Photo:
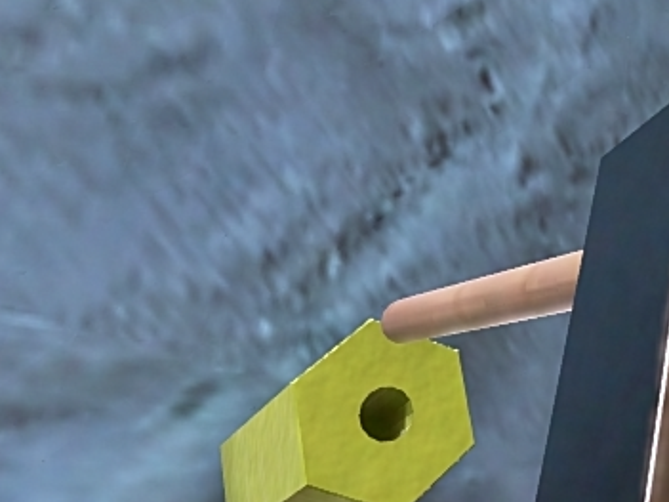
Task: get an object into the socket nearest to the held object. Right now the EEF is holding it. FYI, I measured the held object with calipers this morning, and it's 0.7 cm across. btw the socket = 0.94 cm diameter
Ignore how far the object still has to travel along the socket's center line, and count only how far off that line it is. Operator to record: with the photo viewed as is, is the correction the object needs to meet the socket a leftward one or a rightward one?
Rightward
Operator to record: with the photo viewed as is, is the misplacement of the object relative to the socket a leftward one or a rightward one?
Leftward
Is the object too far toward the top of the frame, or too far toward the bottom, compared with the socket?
Too far toward the top
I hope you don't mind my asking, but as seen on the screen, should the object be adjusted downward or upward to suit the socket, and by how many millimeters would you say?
Downward, 7.3 mm
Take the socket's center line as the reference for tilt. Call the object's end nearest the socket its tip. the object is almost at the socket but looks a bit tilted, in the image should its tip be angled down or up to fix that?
its tip should be angled down.
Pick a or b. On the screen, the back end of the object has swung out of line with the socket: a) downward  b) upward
a
